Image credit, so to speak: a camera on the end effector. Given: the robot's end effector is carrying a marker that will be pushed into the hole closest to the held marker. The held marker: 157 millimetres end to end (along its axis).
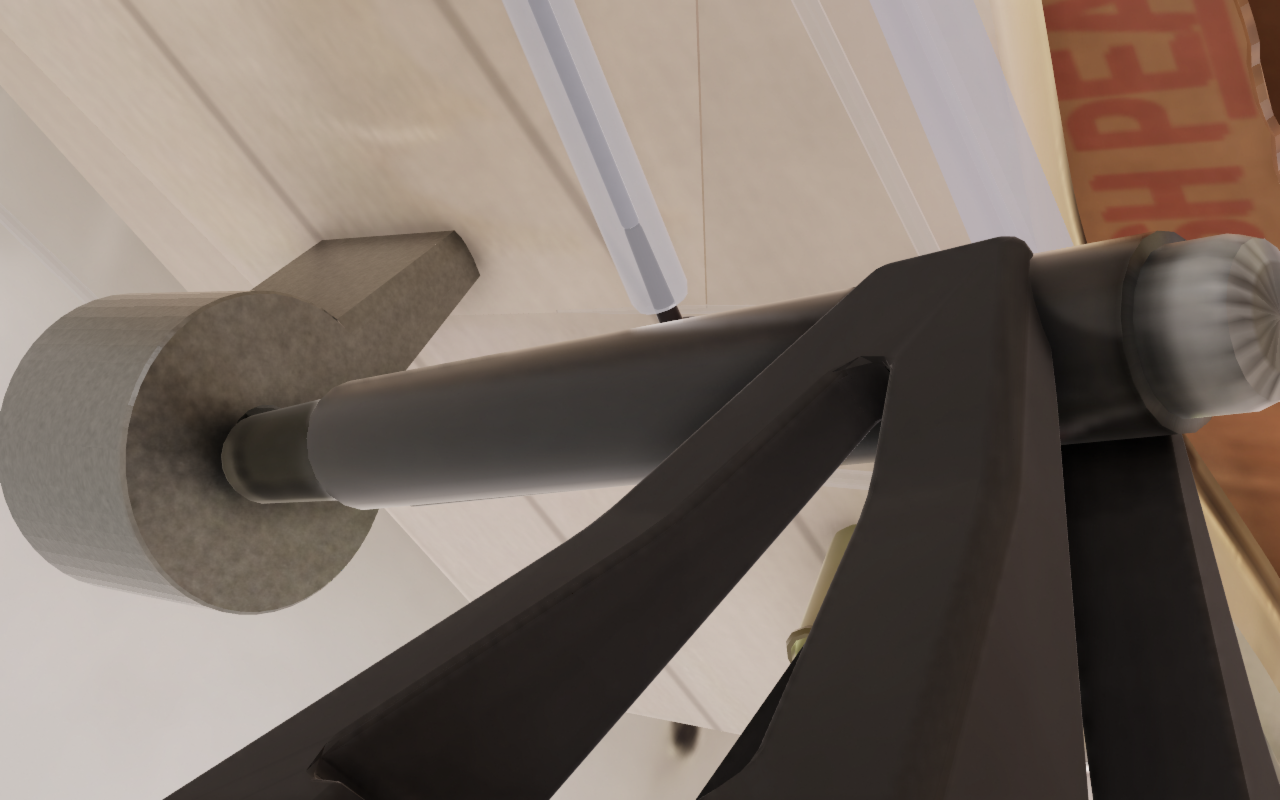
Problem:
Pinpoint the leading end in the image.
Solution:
[254, 460]
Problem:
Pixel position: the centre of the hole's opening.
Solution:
[268, 452]
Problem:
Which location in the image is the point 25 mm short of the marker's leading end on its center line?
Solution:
[338, 449]
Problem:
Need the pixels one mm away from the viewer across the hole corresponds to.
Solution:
5.6
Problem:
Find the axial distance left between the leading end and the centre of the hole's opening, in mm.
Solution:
1.5
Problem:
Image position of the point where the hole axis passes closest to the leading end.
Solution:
[274, 453]
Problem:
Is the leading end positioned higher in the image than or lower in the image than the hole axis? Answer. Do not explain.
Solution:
Lower
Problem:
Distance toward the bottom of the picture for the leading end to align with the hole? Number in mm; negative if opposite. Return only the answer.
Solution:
-1.3
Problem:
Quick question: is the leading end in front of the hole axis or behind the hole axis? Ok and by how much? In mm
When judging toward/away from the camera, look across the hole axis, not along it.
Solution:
3.3 mm in front
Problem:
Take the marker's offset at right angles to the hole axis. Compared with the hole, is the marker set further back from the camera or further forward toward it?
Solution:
Further forward
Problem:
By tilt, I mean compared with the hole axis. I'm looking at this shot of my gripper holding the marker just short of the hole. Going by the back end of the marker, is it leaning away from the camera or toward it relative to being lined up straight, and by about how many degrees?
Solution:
Toward the camera, 11°
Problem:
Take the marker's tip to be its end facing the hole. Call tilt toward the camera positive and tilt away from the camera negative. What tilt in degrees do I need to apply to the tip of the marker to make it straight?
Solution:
+11°
